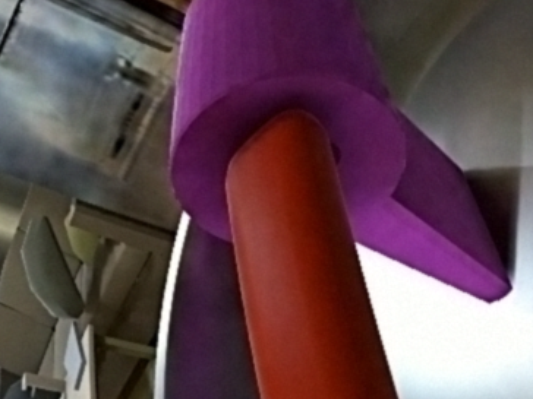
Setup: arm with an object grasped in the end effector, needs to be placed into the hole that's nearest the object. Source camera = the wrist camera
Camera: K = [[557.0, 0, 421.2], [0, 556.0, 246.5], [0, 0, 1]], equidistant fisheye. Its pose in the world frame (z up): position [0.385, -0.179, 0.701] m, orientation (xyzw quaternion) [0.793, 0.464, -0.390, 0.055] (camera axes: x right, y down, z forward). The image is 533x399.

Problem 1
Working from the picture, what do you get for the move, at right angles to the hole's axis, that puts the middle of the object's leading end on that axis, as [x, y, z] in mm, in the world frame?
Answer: [0.0, -5.8, -7.9]
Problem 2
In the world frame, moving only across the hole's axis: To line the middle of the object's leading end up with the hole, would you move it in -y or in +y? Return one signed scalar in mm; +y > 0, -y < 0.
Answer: -5.8
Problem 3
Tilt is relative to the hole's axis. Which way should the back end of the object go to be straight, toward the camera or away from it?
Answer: Toward the camera, by 2°.
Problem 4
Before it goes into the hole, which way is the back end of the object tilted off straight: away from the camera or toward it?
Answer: The back end is tilted 2° away from the camera.
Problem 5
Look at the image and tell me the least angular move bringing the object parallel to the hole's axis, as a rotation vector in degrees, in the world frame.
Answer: [0, -3, 0]
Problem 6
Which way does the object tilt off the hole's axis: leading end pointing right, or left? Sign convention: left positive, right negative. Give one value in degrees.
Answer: 2
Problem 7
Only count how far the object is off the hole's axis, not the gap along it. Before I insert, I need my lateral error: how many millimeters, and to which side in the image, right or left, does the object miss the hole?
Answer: 2.1 mm, left
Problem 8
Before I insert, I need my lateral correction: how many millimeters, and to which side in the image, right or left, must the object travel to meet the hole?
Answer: 2.1 mm, right
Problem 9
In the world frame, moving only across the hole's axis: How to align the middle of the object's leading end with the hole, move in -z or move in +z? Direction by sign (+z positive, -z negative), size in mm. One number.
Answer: -7.9
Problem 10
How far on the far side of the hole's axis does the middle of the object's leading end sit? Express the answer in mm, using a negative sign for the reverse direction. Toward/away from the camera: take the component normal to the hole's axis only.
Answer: -9.6
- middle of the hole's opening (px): [290, 174]
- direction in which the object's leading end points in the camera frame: [-0.30, -0.79, 0.54]
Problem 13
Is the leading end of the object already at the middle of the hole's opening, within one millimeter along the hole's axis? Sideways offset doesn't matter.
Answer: yes
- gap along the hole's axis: 0.6 mm
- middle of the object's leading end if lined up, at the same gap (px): [290, 176]
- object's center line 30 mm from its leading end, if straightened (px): [295, 306]
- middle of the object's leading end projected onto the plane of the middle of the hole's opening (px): [270, 131]
